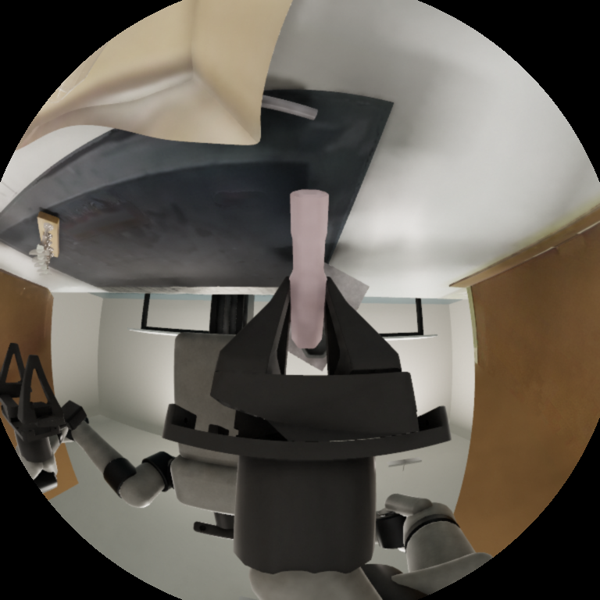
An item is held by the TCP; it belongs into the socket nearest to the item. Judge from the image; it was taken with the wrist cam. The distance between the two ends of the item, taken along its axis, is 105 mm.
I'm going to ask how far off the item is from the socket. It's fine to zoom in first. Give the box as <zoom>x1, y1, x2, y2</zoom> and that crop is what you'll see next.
<zoom>180, 220, 420, 460</zoom>
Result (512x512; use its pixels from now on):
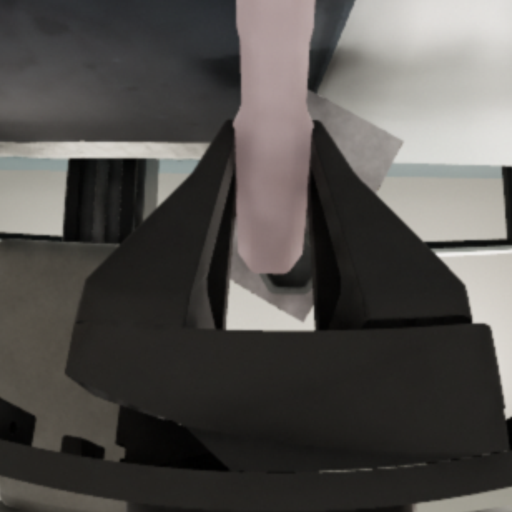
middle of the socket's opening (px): (289, 261)
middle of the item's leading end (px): (270, 254)
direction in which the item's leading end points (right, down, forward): [0.00, 0.79, 0.61]
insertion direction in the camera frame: [0.08, 0.22, 0.97]
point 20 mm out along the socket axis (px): (288, 260)

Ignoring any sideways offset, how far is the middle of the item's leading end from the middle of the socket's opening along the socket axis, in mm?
Hard to tell from nearly end-on: roughly 27 to 49 mm. A side view would settle it.
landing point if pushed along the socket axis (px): (275, 258)
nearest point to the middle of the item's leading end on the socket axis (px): (287, 258)

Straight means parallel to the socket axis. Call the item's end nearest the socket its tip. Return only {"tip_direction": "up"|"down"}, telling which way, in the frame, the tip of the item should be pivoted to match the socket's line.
{"tip_direction": "up"}

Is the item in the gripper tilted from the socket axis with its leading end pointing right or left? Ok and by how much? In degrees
3° left

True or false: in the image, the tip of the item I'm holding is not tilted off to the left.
False

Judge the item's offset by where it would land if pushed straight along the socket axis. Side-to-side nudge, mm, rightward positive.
6.1 mm

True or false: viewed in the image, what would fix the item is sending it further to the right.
True
